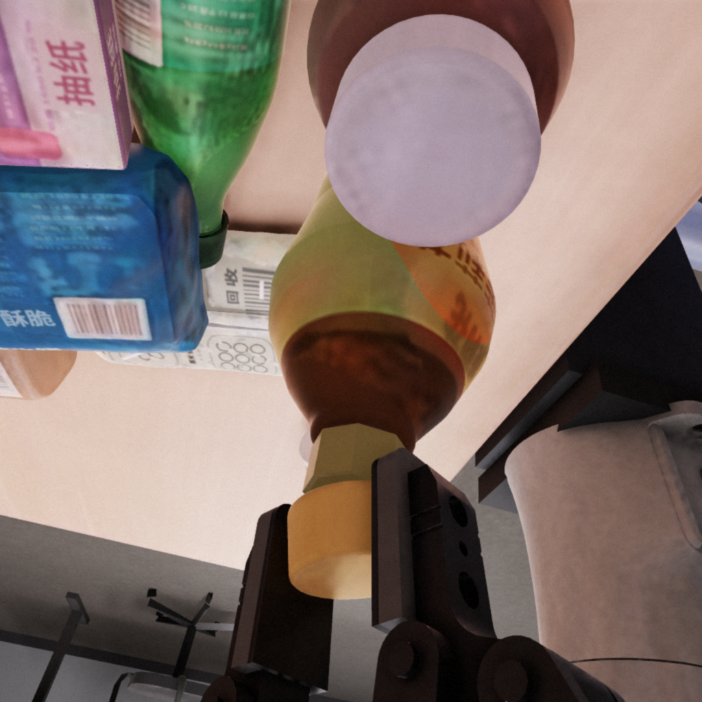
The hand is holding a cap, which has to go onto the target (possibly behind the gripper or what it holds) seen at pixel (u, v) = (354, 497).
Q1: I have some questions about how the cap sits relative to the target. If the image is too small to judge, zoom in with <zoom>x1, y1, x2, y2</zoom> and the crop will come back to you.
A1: <zoom>280, 450, 460, 630</zoom>
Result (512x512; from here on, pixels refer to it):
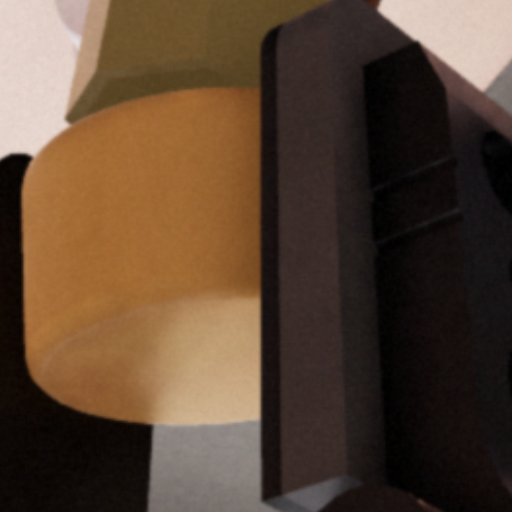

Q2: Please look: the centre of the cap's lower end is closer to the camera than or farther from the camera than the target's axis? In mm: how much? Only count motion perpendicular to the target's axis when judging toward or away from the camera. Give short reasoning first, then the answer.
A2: Leading end at [206, 169], target at [211, 134]
Gap along the axis ≈ 3.4 mm
Pushed straight on, it lands at [211, 132]
Its miss has a component of 1.9 px closer to the camera
Scale that way ≈ 5.34 px/mm
Offset = 1.9 / 5.34 = 0.4 mm
So: Closer, 0.4 mm

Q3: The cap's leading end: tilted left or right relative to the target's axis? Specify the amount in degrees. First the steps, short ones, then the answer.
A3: Leading end at [206, 169]
10 mm back along its center line: [215, 286]
If it were straight, that would be at [189, 285]
The difference has a component of 25.2 px right
At about 12.48 px/mm, that's 25.2 / 12.48 = 2.0 mm
Its rear end leans asin(2.0 / 10) = 12° that way, so its leading end points left
So: Left, 12°
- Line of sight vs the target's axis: 64°
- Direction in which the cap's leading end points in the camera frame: [-0.07, -0.75, 0.66]
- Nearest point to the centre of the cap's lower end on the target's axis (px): [205, 171]
